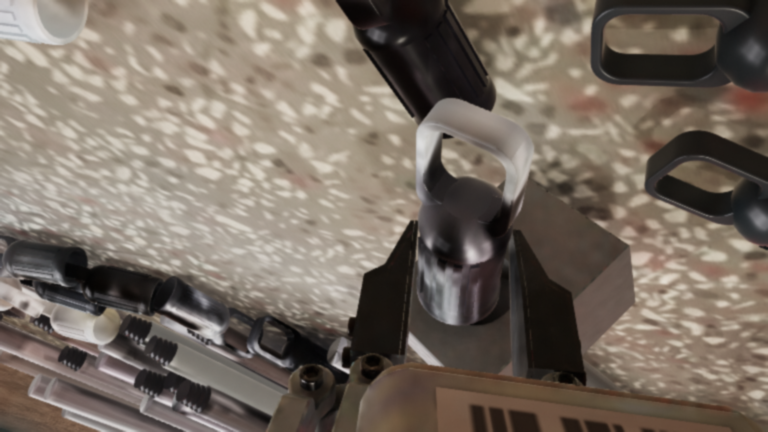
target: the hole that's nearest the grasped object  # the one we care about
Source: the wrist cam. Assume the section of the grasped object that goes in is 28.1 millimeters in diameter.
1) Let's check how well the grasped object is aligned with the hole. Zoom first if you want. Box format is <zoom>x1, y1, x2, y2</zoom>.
<zoom>160, 32, 560, 432</zoom>
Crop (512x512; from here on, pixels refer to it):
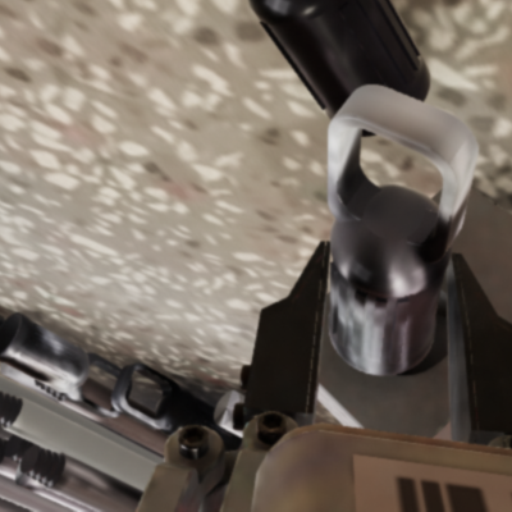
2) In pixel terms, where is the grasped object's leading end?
(381, 329)
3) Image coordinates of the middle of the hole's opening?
(407, 327)
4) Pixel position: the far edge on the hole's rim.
(387, 288)
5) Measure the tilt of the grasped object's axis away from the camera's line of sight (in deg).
29
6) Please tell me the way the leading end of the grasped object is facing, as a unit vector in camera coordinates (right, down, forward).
[0.03, 0.58, 0.82]
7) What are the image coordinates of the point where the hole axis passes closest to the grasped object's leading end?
(396, 303)
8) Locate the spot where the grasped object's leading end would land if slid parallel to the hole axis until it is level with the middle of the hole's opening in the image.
(393, 352)
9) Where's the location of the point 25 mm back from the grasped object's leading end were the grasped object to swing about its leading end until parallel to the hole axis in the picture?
(355, 280)
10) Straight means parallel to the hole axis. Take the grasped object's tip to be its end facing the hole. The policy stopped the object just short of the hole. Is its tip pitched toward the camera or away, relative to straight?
Its tip is pitched away from the camera.
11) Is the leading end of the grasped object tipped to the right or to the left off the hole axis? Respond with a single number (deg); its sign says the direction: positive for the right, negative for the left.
-17
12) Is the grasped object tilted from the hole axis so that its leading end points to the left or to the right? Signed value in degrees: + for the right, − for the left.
-17
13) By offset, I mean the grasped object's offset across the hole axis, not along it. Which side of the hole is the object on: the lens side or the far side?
the lens side
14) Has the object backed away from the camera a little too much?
No
